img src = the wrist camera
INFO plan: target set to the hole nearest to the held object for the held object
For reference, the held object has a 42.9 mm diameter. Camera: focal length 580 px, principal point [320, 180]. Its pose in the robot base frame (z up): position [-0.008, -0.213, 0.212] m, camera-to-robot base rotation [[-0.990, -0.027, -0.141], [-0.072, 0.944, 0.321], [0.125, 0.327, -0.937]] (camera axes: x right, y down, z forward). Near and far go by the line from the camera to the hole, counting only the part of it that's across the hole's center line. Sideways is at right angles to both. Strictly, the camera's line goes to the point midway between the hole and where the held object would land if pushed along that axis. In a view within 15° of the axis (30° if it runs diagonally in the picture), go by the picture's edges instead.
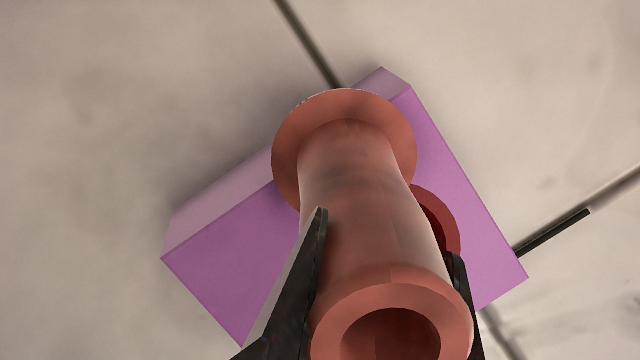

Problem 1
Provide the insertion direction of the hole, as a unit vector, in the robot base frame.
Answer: [0.00, 0.00, -1.00]
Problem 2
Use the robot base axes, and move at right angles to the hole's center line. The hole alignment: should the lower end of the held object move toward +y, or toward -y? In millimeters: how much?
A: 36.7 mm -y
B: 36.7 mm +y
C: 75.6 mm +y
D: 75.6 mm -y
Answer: B
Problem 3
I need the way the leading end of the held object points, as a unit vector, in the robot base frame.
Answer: [-0.07, -0.08, -0.99]
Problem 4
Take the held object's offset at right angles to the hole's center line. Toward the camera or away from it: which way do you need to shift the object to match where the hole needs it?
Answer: Away
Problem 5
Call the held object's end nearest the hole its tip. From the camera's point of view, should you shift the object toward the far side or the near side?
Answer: The far side
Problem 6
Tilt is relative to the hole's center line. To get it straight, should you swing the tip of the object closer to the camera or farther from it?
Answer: farther
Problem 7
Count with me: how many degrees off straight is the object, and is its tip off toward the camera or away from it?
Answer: 2 degrees, toward the camera.
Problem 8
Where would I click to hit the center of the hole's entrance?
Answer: [383, 256]
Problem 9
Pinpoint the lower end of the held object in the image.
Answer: [343, 156]
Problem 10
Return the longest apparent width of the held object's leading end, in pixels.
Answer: 142 px
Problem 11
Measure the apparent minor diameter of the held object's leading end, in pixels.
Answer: 131 px
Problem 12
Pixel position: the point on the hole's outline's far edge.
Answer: [409, 305]
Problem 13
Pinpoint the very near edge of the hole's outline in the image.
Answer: [355, 203]
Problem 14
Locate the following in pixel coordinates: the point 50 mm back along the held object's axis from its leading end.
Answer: [363, 240]
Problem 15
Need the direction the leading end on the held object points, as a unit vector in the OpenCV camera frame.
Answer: [-0.05, -0.40, 0.91]
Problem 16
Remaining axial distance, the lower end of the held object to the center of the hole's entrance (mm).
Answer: 8.2 mm
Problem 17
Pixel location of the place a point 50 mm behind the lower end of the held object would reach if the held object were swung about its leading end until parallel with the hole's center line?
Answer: [380, 223]
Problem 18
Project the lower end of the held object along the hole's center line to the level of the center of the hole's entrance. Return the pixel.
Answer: [339, 149]
